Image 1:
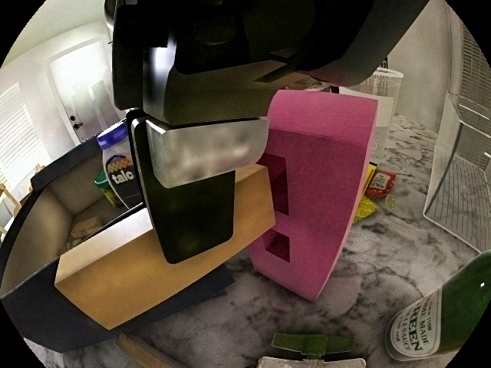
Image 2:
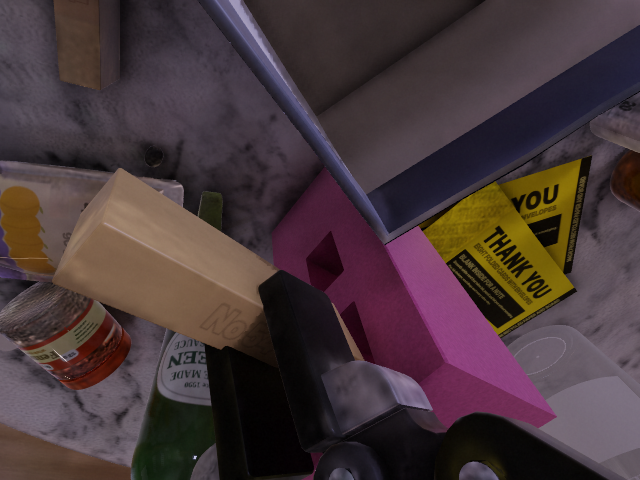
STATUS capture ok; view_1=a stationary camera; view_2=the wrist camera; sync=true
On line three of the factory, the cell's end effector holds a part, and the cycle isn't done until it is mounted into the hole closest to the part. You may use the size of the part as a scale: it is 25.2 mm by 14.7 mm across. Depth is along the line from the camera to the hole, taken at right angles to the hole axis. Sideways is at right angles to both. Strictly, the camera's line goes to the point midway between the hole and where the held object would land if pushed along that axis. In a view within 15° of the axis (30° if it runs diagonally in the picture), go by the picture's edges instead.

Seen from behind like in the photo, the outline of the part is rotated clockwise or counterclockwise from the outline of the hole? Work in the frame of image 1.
counterclockwise
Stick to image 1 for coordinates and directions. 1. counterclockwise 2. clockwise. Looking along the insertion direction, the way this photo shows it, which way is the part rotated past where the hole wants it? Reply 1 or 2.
1
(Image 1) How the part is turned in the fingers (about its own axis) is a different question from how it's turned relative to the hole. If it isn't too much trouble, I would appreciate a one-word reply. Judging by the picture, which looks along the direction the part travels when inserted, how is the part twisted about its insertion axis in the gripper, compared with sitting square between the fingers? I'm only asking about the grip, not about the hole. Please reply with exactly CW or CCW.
CCW
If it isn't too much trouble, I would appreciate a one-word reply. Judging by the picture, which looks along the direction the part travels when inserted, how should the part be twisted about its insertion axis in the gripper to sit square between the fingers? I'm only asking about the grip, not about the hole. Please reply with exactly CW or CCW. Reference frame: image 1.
CW
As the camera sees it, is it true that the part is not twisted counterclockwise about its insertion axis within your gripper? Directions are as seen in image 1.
No
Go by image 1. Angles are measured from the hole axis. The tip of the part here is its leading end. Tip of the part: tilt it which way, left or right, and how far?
11.8° to the left
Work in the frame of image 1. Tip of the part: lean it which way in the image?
Left
